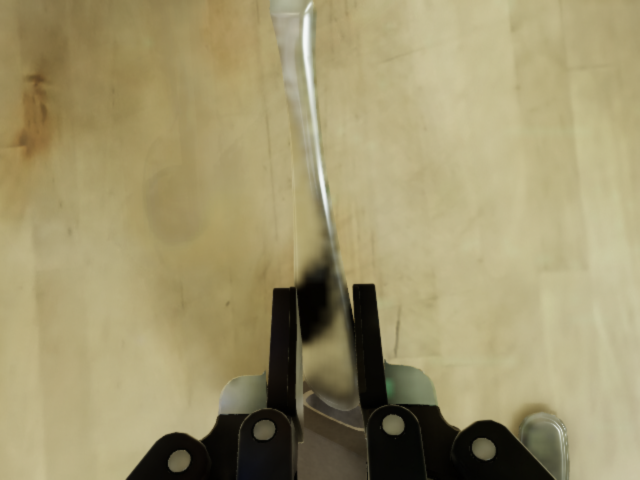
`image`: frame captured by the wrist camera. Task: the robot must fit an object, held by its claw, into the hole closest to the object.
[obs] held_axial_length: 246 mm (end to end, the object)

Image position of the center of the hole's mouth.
(340, 409)
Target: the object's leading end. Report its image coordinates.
(332, 402)
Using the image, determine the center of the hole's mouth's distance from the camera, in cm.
18.4 cm
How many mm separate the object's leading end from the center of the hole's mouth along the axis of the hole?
4.3 mm
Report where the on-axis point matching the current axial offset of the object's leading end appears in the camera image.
(339, 397)
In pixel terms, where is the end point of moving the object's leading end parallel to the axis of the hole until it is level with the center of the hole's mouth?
(334, 413)
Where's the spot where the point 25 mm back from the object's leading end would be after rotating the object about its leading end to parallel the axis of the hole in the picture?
(325, 331)
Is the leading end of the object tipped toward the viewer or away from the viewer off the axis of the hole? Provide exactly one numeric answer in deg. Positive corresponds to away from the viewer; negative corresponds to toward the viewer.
14
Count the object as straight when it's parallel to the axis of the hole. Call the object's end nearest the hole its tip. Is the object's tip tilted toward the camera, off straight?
No.
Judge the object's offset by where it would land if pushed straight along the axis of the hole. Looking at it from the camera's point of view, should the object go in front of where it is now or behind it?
behind
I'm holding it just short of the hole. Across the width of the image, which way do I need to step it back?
To the right.
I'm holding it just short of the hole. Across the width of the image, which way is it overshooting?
To the left.
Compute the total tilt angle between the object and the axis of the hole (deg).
14
